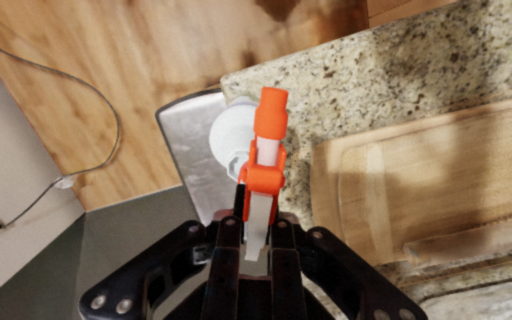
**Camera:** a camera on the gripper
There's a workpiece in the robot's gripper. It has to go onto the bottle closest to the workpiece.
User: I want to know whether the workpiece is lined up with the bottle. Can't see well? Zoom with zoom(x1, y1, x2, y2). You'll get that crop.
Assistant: zoom(200, 130, 320, 250)
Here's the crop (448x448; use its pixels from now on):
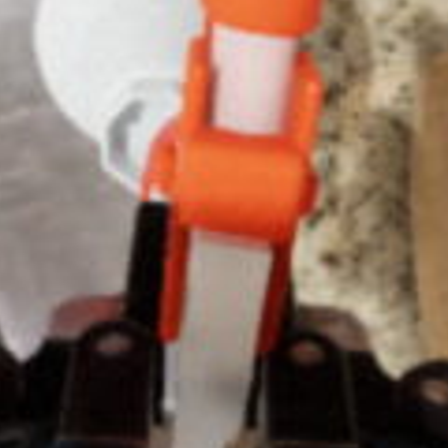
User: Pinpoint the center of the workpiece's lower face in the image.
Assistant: (216, 170)
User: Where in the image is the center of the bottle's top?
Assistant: (155, 144)
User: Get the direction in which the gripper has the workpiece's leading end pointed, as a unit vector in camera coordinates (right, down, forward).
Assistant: [0.02, -0.36, 0.93]
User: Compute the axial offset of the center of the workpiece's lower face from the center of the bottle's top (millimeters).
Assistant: 8.0
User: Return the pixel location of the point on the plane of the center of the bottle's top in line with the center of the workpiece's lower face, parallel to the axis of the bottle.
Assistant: (216, 156)
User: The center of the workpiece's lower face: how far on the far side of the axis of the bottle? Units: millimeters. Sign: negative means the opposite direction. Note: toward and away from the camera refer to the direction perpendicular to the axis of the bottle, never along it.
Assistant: 2.9
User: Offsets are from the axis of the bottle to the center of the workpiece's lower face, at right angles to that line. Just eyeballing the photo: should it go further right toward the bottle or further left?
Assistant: It should go further left.
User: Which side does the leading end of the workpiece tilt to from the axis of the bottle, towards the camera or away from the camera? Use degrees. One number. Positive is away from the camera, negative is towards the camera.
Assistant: 0
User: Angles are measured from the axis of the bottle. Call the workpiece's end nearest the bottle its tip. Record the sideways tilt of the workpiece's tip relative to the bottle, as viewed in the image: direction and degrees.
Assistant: Right, 2°
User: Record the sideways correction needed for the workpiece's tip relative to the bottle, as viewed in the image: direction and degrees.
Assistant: Left, 2°
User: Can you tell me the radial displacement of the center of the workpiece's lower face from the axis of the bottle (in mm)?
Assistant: 14.7
